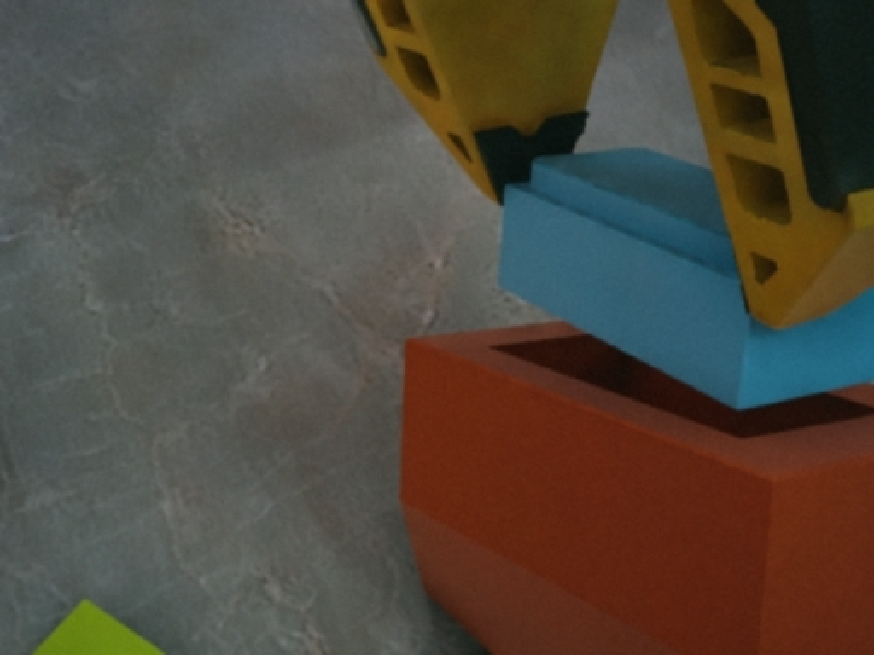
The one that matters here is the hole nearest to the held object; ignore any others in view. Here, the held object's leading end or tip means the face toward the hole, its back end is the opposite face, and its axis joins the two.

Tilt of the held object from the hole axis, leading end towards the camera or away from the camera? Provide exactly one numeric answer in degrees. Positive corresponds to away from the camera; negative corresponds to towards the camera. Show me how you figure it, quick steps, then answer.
Leading end at x=678, y=329
20 mm back along its center line: x=691, y=215
If it were straight, that would be at x=687, y=212
The difference has a component of 1.9 px towards the camera
At about 0.81 px/mm, that's 1.9 / 0.81 = 2.3 mm
Its back end leans asin(2.3 / 20) = 7° that way, so its leading end points away from the camera
Answer: +7
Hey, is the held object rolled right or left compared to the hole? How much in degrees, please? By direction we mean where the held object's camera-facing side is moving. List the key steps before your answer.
Across its leading end, its midline runs from x=604, y=342 to x=747, y=317
Matched to the hole, that would run from x=606, y=343 to x=745, y=316
So it's rolled about 2° left
Answer: left, 2°
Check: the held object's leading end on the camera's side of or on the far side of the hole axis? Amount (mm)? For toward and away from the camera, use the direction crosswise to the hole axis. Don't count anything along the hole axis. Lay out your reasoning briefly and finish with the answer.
Leading end at x=678, y=329, hole at x=674, y=377
Gap along the axis ≈ 8.2 mm
Pushed straight in, it lands at x=675, y=376
Its miss has a component of 0.9 px away from the camera
Scale that way ≈ 1.41 px/mm
Offset = 0.9 / 1.41 = 0.6 mm
Answer: far side, 0.6 mm
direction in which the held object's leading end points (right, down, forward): [-0.05, 0.94, 0.34]
